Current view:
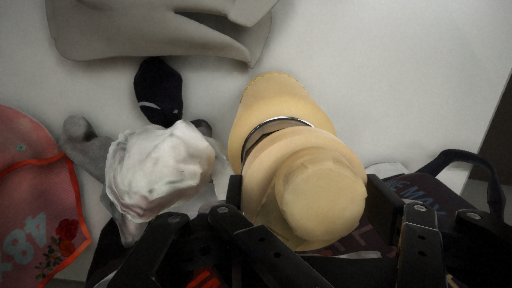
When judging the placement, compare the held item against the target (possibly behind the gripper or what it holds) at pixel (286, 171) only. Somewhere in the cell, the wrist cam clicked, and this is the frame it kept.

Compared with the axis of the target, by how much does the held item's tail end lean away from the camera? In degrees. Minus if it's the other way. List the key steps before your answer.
If it were straight, the held item would be seen about 27° from end-on
It's seen about 27° from end-on
Its tail end leans 27 - 27 = 0°
=> 0

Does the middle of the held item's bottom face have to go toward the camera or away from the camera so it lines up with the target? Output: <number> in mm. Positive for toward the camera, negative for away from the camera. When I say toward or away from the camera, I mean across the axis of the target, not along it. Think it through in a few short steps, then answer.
Leading end at [298, 181], target at [286, 171]
Gap along the axis ≈ 26.2 mm
Pushed straight on, it lands at [294, 164]
Its miss has a component of 5.2 px toward the camera
Scale that way ≈ 1.32 px/mm
Offset = 5.2 / 1.32 = 3.9 mm
=> -3.9

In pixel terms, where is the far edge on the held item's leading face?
[308, 230]

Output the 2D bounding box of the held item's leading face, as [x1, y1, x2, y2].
[241, 126, 354, 231]

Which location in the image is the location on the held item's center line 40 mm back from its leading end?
[313, 216]

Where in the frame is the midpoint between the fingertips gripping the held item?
[300, 185]

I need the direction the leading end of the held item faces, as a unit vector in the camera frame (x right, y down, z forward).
[-0.05, -0.29, 0.95]

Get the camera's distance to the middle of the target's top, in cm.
20.6 cm

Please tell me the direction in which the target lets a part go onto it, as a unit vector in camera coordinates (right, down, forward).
[0.02, -0.33, 0.94]
